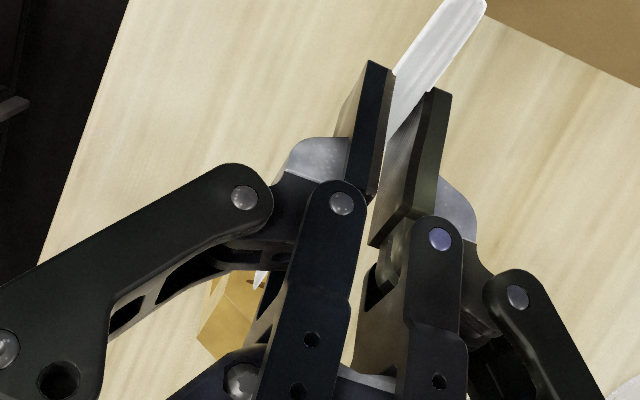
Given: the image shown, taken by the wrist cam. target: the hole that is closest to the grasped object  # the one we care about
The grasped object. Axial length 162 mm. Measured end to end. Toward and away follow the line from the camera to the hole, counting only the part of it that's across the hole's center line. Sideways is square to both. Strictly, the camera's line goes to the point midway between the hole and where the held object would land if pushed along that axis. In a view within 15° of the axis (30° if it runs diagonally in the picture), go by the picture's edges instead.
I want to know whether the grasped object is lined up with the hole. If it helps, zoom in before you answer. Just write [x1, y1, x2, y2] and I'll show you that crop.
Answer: [240, 240, 340, 340]
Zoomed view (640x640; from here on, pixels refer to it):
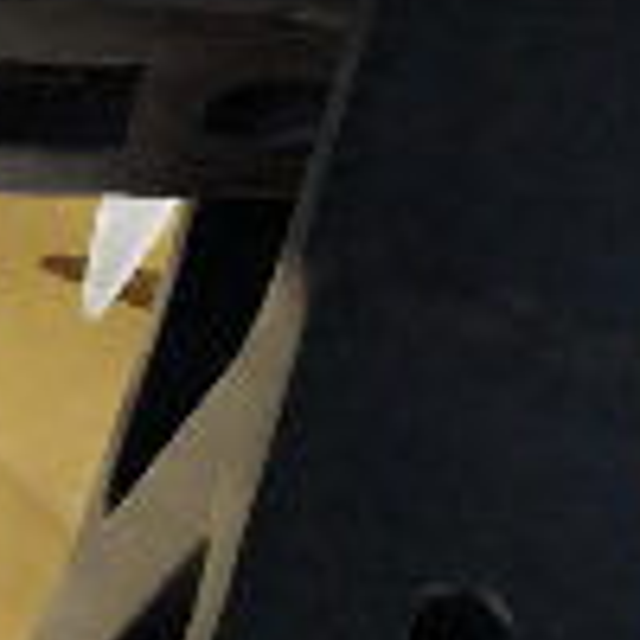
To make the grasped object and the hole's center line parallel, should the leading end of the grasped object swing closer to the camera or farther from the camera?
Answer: closer
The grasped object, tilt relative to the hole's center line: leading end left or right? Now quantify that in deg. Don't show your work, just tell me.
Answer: 1.2° right
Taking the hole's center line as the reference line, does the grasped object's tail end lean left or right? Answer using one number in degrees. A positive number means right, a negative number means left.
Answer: -1.2
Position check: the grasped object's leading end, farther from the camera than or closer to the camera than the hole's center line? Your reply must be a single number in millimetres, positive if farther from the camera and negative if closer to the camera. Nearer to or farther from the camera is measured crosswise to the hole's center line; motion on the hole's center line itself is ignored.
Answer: -4.8
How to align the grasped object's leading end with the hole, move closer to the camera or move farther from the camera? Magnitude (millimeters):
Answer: 4.8 mm farther
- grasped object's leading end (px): (219, 353)
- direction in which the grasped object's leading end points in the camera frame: [-0.30, 0.49, 0.82]
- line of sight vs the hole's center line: 38.6°
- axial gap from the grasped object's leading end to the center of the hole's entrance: 3.3 mm
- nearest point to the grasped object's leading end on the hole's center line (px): (229, 286)
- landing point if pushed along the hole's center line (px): (200, 379)
